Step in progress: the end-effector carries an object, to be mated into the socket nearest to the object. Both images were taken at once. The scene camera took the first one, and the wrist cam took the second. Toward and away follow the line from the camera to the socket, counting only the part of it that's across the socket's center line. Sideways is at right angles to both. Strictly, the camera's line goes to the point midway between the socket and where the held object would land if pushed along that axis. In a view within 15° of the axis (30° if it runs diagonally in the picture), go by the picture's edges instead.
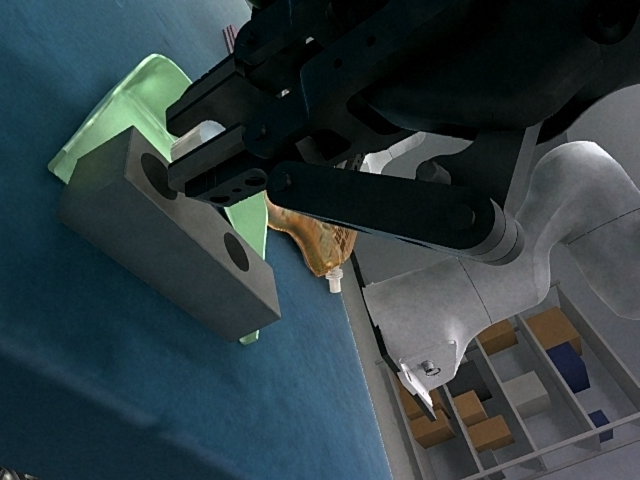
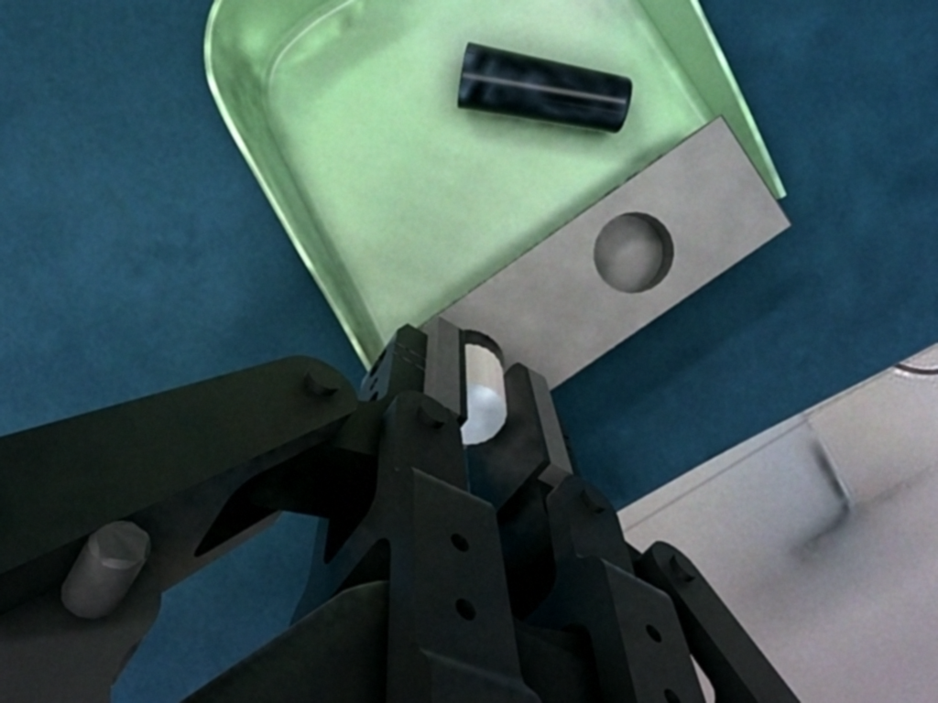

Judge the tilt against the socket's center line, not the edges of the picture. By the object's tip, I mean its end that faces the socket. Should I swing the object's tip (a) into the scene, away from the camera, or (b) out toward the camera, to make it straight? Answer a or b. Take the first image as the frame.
b
